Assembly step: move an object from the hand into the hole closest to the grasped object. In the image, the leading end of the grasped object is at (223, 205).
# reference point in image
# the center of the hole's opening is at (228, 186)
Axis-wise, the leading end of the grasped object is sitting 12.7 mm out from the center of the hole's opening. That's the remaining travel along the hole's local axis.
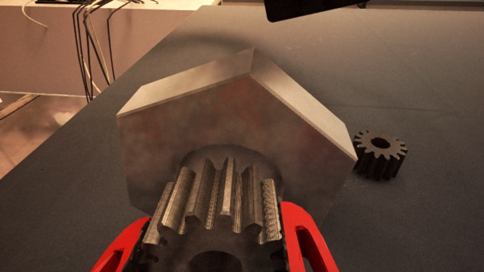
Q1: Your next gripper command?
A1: Tilt the object's tail end 3° to the left and 10° away from the viewer, pivoting on its leading end. Shift the object 0.8 mm to the right and 3.5 mm away from the viewer. Then push it straight in.
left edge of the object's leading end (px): (163, 197)
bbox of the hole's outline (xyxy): [174, 143, 284, 220]
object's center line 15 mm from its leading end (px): (219, 239)
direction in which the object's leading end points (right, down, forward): [0.02, -0.46, 0.89]
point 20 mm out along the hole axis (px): (220, 229)
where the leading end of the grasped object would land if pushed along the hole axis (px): (227, 179)
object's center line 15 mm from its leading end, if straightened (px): (215, 244)
